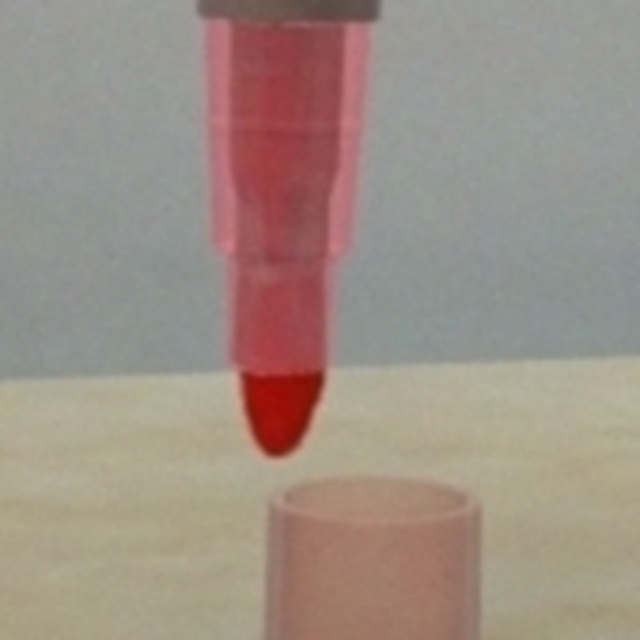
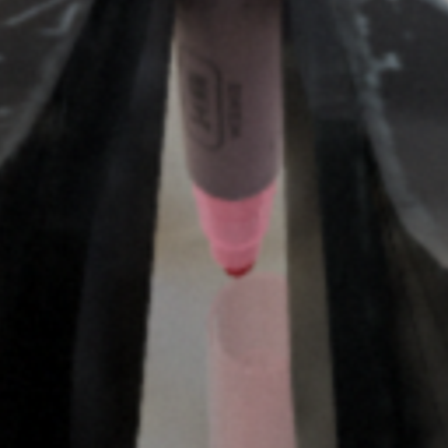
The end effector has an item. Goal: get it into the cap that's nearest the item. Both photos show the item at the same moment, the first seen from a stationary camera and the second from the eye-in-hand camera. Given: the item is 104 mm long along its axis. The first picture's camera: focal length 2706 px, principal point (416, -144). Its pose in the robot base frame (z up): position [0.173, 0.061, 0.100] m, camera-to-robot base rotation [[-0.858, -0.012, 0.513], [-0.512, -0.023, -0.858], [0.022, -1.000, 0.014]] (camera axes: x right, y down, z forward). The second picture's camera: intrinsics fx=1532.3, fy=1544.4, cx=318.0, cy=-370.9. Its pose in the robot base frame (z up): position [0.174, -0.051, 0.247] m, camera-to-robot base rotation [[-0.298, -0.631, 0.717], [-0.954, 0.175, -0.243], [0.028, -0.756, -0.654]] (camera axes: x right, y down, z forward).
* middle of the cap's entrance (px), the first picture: (375, 497)
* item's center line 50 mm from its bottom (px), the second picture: (231, 30)
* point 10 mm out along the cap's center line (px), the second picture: (259, 280)
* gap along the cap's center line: 2 mm
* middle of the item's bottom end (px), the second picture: (235, 269)
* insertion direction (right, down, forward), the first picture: [-0.02, 1.00, -0.01]
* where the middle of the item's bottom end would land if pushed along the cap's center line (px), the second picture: (236, 275)
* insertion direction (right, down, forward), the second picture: [-0.03, 0.76, 0.65]
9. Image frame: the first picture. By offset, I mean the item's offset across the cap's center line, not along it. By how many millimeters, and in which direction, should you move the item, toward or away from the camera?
2 mm toward the camera
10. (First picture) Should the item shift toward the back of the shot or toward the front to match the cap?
Toward the front
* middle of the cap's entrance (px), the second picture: (259, 320)
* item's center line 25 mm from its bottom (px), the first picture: (288, 39)
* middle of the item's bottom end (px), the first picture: (276, 459)
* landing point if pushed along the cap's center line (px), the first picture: (275, 487)
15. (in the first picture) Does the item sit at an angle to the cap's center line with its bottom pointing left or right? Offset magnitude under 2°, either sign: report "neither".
neither
